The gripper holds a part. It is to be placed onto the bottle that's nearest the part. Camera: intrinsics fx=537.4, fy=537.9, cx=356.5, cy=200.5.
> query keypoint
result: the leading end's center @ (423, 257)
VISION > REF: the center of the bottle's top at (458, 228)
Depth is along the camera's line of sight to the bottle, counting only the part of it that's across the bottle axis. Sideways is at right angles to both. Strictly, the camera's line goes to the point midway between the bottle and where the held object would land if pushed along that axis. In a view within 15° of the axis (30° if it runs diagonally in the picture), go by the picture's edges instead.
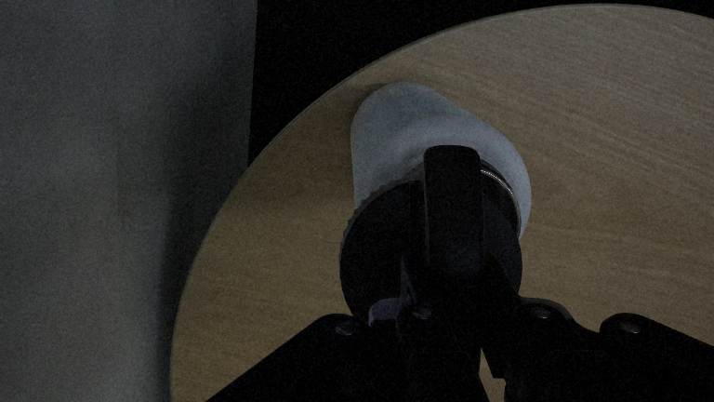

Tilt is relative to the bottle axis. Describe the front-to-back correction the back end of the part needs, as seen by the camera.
Leaning away from the camera

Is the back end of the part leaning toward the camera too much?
Yes

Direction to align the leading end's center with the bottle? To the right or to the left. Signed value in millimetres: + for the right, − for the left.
18.8
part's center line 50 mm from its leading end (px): (446, 292)
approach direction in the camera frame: [-0.02, -0.29, 0.96]
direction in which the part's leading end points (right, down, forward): [-0.03, -0.11, 0.99]
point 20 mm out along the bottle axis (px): (467, 244)
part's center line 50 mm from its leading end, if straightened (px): (445, 319)
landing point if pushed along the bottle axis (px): (415, 237)
